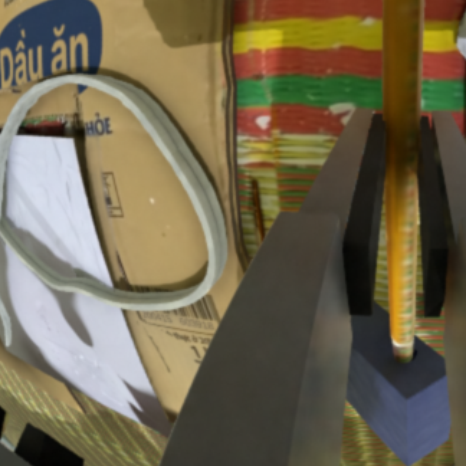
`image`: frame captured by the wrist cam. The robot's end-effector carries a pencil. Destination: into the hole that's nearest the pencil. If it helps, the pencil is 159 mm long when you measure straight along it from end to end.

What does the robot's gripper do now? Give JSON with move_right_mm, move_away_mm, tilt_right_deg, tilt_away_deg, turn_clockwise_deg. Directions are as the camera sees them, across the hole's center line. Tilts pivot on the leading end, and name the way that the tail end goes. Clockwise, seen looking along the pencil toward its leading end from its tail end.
{"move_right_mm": 0.7, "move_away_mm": 2.1, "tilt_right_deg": 0, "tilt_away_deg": 12, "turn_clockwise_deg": 0}
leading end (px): (403, 356)
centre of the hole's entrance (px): (405, 353)
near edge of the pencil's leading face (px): (403, 364)
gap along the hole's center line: 1 mm
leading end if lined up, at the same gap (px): (405, 352)
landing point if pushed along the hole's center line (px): (403, 357)
